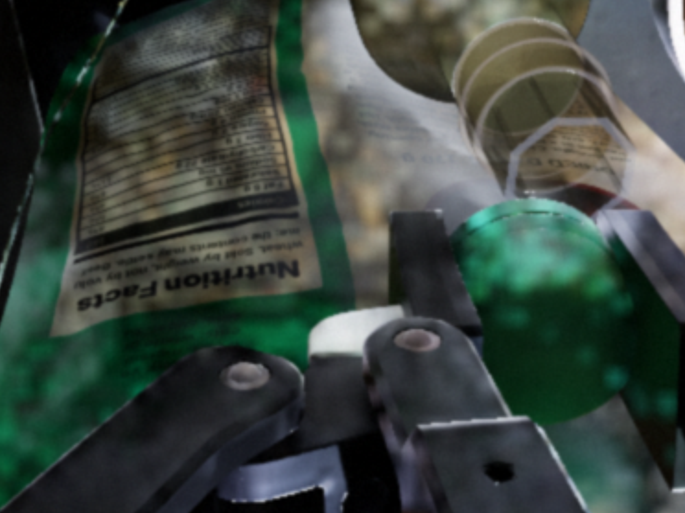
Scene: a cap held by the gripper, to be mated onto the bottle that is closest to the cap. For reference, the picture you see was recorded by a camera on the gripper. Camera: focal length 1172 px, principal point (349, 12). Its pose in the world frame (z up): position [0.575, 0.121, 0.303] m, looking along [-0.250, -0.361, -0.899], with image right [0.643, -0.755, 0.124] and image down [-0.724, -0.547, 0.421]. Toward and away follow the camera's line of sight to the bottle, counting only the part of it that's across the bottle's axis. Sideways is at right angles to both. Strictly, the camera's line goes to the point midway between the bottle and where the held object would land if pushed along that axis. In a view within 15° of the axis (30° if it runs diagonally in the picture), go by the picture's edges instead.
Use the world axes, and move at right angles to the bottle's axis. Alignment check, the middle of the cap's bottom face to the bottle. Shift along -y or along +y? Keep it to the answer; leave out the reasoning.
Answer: -y

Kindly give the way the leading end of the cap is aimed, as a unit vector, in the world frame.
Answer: [0.06, -0.06, -1.00]

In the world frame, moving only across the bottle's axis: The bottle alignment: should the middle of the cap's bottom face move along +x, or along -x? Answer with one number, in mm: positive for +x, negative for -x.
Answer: 12

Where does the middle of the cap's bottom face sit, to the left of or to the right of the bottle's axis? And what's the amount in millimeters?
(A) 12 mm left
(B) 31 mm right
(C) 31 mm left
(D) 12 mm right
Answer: A

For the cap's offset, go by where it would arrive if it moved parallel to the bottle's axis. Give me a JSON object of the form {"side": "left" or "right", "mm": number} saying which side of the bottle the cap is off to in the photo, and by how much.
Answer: {"side": "left", "mm": 12}

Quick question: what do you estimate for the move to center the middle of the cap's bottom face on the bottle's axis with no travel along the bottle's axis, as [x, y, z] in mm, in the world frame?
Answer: [12.5, -2.4, 0.0]

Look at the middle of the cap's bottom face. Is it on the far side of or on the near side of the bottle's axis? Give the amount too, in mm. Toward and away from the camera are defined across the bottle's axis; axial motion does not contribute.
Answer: 3 mm to the far side

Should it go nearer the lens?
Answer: Yes

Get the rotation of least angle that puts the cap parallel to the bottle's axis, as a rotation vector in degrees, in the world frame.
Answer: [3, 3, 0]

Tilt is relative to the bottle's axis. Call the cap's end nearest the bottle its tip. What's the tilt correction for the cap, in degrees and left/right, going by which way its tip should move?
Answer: 4° left

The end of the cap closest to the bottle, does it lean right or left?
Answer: It leans right.
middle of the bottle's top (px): (570, 174)
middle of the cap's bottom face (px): (522, 270)
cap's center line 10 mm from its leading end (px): (535, 317)
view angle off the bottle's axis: 37 degrees
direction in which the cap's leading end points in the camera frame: [-0.05, -0.43, 0.90]
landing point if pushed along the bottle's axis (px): (502, 223)
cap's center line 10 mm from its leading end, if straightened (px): (541, 317)
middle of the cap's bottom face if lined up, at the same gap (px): (595, 219)
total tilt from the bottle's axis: 5 degrees
